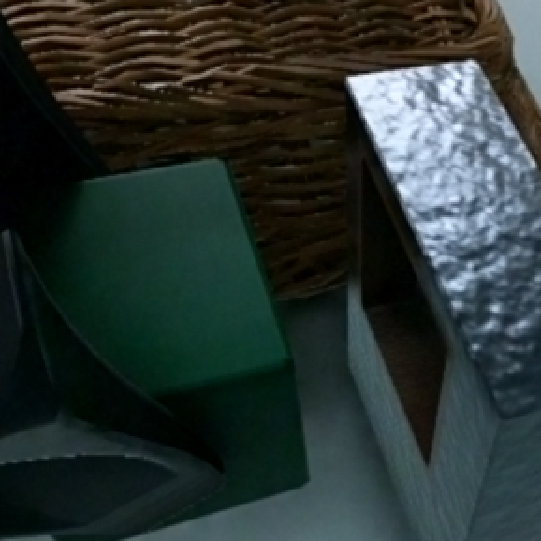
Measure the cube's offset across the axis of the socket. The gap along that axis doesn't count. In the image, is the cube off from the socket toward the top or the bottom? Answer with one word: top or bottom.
top
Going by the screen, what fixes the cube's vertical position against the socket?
Bring it lower
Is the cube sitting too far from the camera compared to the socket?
No
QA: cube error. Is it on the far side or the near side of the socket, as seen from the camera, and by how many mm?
Near side, 11.5 mm
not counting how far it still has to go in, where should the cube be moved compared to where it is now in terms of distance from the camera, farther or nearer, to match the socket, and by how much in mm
farther, 11.5 mm
